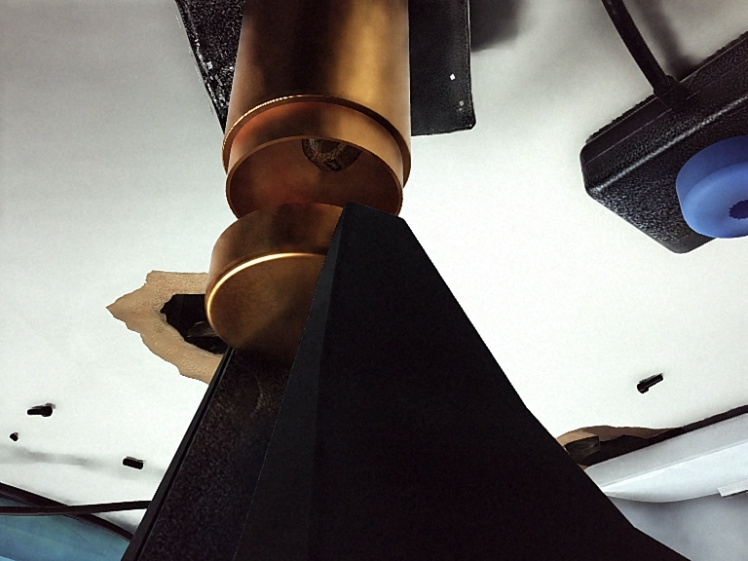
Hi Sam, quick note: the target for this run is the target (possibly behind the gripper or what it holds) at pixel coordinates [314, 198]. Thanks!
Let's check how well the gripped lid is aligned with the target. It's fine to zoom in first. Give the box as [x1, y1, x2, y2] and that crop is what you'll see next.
[100, 70, 440, 410]
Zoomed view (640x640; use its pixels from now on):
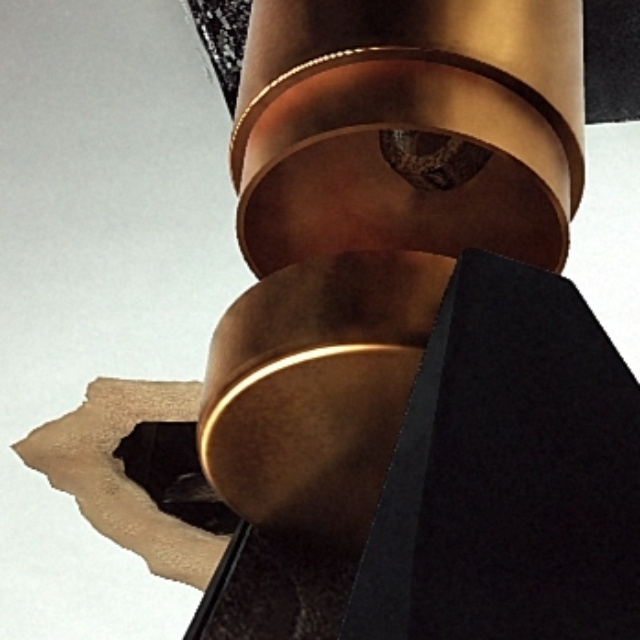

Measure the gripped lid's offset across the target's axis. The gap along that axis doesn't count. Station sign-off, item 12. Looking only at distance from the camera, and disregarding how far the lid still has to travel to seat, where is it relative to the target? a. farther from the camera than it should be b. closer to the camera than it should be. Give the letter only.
a

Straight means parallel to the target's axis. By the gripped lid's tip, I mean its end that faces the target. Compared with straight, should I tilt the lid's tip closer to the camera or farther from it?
Closer to the camera.

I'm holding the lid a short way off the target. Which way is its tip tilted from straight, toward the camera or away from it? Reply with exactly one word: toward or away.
away
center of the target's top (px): (403, 242)
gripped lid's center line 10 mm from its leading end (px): (388, 464)
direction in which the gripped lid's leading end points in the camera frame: [0.00, -0.78, 0.62]
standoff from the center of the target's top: 10.2 mm
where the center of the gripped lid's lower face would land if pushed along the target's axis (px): (399, 287)
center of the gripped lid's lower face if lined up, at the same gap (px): (397, 331)
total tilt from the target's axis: 4°
